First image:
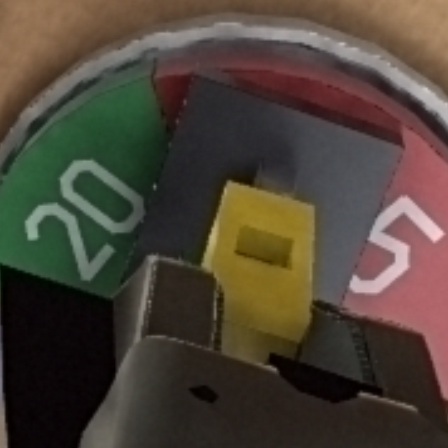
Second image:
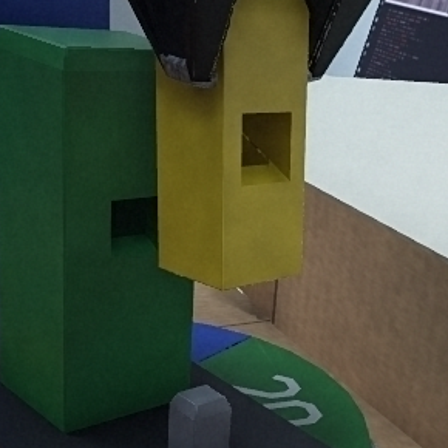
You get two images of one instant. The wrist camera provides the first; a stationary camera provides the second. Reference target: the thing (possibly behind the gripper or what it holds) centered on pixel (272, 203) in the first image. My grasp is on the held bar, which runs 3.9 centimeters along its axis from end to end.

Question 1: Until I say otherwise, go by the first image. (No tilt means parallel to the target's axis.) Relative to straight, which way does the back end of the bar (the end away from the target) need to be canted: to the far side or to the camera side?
Camera side
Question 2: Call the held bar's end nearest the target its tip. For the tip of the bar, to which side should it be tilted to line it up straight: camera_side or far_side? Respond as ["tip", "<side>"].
["tip", "far_side"]
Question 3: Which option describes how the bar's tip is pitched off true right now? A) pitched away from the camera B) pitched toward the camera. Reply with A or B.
B
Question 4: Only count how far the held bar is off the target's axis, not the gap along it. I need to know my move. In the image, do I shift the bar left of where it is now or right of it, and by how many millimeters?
Right of it, 2.0 mm
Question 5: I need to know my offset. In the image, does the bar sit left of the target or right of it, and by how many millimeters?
Left of it, 2.0 mm
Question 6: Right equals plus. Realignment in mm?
2.0 mm
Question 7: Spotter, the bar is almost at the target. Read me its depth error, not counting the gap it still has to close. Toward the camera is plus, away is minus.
+2.6 mm
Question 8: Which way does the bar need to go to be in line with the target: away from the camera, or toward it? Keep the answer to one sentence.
It needs to go away from the camera.
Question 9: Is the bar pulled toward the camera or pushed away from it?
pulled
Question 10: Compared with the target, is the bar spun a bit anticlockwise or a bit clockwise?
anticlockwise
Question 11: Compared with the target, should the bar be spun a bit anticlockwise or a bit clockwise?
clockwise
